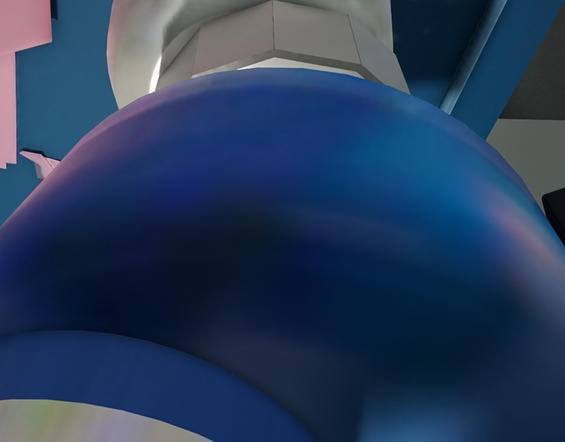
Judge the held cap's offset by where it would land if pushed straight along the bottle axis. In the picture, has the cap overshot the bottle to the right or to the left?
It has overshot to the left.

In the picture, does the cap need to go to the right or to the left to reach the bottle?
It needs to go to the right.

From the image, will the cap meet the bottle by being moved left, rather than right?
No

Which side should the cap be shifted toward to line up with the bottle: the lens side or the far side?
the far side

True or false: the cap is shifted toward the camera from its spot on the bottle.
True

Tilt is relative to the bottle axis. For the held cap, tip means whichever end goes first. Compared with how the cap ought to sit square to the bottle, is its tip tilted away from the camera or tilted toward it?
Away from the camera

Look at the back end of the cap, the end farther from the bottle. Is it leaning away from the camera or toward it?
Toward it

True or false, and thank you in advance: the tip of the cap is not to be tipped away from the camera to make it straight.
True

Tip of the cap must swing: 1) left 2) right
1
